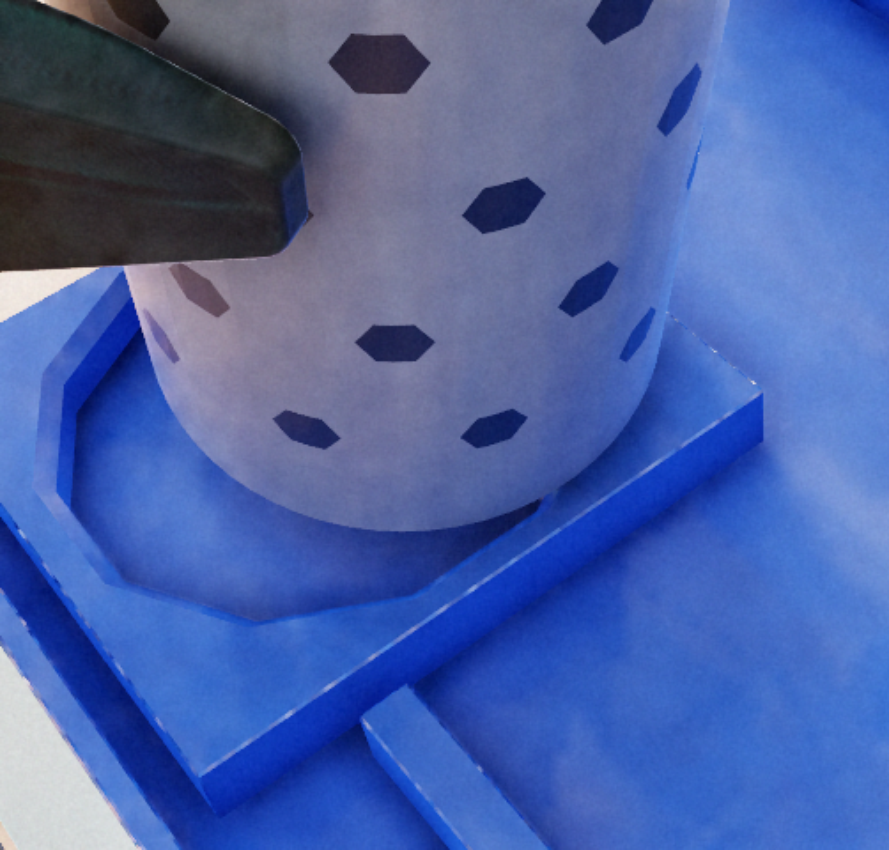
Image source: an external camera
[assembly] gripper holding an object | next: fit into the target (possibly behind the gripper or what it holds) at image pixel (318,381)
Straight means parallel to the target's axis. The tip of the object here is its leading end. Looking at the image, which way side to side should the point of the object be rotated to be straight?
Right

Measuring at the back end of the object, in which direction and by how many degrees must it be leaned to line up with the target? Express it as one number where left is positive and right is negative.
+5°

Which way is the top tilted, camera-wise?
Toward the camera.

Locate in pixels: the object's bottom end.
(407, 300)

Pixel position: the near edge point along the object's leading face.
(466, 526)

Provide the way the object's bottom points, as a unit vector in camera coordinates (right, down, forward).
[-0.06, 0.48, 0.88]

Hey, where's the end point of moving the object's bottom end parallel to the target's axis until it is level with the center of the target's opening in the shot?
(420, 354)

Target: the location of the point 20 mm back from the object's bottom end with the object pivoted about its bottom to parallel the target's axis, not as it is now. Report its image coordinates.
(375, 165)
